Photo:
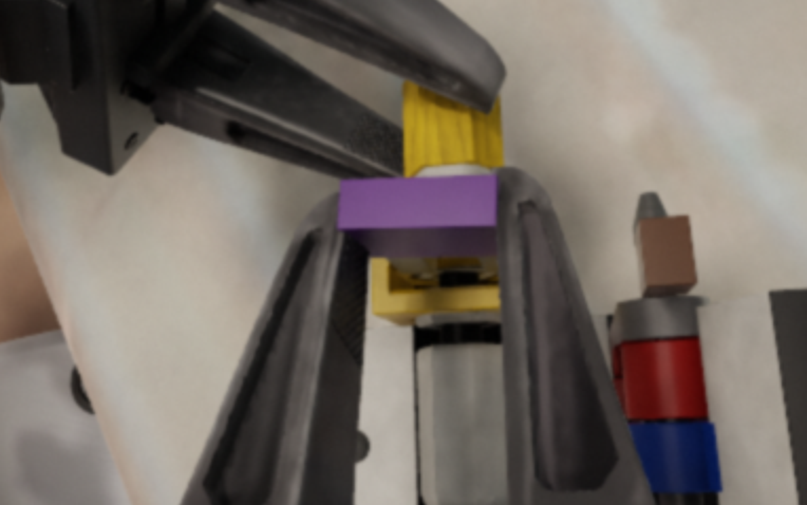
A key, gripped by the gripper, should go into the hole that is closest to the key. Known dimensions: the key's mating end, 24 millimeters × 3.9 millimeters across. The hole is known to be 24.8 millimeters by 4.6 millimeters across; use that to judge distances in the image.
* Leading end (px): (464,267)
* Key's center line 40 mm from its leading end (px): (419,207)
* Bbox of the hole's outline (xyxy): [388, 254, 510, 294]
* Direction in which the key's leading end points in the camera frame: [0.21, 0.30, 0.93]
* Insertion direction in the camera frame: [0.19, 0.24, 0.95]
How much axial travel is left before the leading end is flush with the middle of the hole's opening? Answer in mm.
Can't tell exactly from nearly end-on: roughly 0 to 13 mm. A side view would settle it.
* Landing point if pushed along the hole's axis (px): (467,270)
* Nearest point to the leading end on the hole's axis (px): (445,271)
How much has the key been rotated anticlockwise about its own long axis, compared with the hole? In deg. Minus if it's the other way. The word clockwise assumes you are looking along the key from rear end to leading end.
-3
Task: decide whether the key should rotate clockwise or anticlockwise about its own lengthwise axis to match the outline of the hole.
Anticlockwise
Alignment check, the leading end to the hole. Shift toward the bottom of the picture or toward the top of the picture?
Down
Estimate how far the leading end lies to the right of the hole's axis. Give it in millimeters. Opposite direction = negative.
3.8
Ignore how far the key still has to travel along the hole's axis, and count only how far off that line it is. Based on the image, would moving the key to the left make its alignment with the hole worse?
No
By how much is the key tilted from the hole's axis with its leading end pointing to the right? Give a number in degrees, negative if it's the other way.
1
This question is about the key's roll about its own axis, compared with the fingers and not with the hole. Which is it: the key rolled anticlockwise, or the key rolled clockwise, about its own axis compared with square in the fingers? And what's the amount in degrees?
Clockwise, 6°
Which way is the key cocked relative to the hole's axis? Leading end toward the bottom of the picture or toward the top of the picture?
Down
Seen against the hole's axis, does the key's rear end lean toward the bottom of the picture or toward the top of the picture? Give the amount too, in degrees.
Up, 4°
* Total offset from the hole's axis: 3.9 mm
